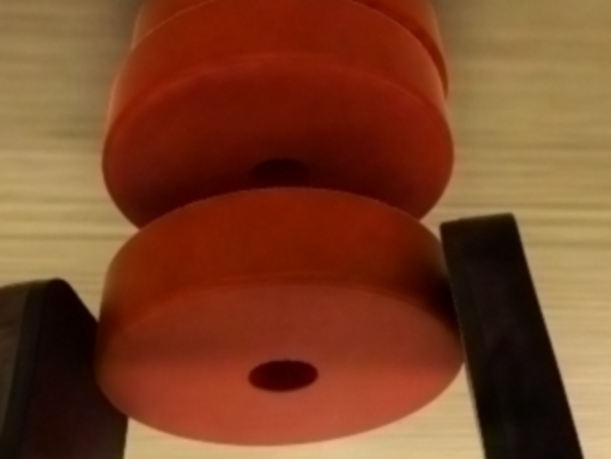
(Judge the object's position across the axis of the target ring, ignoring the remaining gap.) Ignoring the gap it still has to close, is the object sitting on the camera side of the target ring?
No
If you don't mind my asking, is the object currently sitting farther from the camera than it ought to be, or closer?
farther
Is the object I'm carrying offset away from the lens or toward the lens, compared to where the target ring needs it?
It's offset away from the lens.
